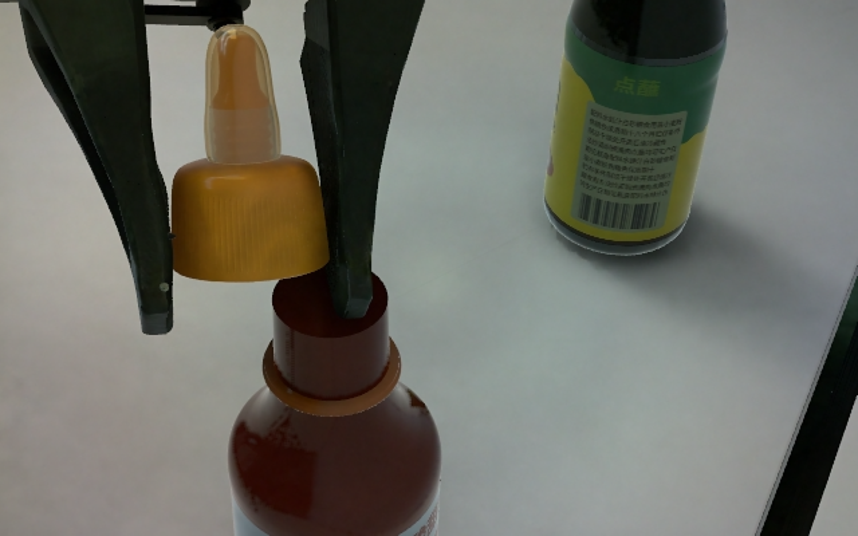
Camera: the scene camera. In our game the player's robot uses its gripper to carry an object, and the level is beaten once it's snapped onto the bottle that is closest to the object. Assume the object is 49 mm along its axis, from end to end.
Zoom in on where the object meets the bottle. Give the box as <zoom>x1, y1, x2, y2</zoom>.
<zoom>50, 20, 520, 490</zoom>
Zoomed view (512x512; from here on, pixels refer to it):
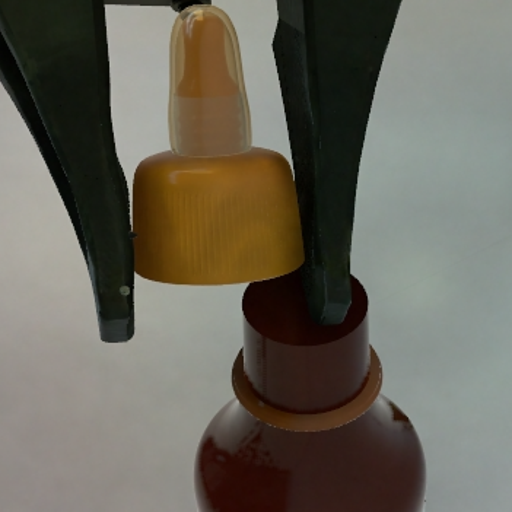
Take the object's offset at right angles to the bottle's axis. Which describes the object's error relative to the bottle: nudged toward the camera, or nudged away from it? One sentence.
It's nudged away from the camera.
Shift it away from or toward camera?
Toward
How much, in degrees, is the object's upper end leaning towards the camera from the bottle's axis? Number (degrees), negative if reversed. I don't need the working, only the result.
-28
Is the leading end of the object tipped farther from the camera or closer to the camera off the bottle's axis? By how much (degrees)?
28° closer
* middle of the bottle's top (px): (305, 302)
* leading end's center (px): (219, 265)
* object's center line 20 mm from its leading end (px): (213, 162)
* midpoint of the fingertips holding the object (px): (227, 319)
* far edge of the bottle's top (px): (303, 260)
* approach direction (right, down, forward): [-0.04, 0.75, 0.66]
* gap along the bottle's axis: 8 mm
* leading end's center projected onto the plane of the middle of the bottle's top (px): (221, 294)
